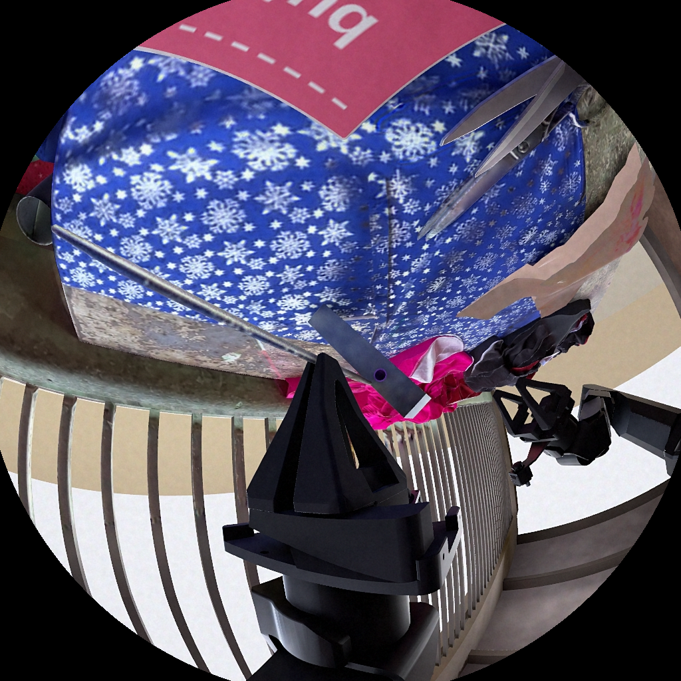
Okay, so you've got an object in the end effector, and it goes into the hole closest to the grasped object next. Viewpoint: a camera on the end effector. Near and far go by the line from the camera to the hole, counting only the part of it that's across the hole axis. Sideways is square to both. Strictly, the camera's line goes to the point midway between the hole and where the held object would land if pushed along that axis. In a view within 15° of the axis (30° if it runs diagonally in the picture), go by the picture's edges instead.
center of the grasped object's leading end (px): [370, 383]
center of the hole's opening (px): [380, 375]
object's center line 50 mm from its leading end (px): [332, 367]
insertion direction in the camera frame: [0.44, 0.31, 0.84]
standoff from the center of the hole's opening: 0 mm
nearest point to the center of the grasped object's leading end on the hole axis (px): [380, 374]
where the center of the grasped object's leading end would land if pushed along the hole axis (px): [370, 383]

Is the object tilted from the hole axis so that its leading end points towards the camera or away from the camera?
towards

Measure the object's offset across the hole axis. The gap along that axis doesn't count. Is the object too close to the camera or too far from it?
Too far

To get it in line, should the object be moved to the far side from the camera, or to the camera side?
To the camera side, 3 mm.

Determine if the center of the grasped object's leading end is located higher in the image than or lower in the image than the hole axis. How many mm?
lower, 9 mm

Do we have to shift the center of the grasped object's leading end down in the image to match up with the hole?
no
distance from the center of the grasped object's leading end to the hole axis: 9 mm
